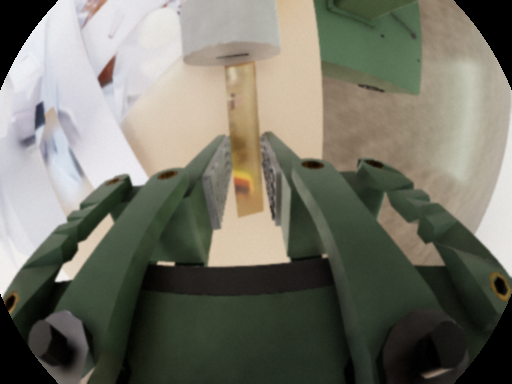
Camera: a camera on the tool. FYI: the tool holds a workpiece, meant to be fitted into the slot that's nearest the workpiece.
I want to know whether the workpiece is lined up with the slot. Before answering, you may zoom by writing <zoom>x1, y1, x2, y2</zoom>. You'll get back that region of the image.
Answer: <zoom>160, 20, 290, 150</zoom>
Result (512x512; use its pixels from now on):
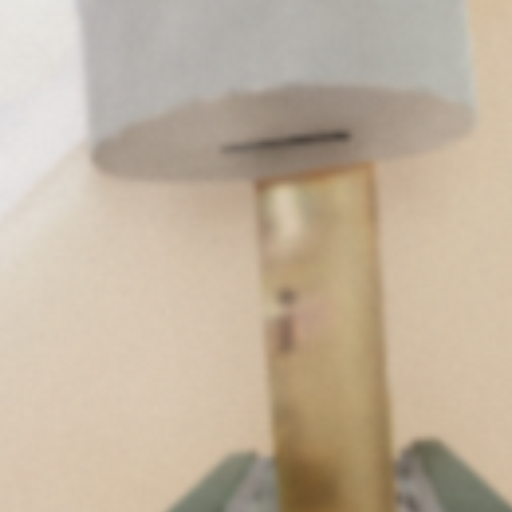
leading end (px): (314, 167)
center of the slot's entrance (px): (284, 141)
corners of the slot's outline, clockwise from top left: (219, 148), (349, 133), (349, 138), (222, 152)
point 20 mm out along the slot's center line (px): (295, 260)
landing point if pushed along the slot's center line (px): (311, 136)
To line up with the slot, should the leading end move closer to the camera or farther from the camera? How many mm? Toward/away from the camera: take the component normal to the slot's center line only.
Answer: Can't tell exactly from this view: probably between 0.0 mm and 12.0 mm farther. I'd look again from closer, or from another side.
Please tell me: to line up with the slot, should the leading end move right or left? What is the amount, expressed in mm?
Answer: 4.2 mm left
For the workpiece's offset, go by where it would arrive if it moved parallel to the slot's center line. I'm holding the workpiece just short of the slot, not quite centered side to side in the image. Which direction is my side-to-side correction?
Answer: Leftward.
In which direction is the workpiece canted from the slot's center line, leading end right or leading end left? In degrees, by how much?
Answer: 1 degree right
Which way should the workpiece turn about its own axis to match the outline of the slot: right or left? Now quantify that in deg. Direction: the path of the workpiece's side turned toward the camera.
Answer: 14 degrees right
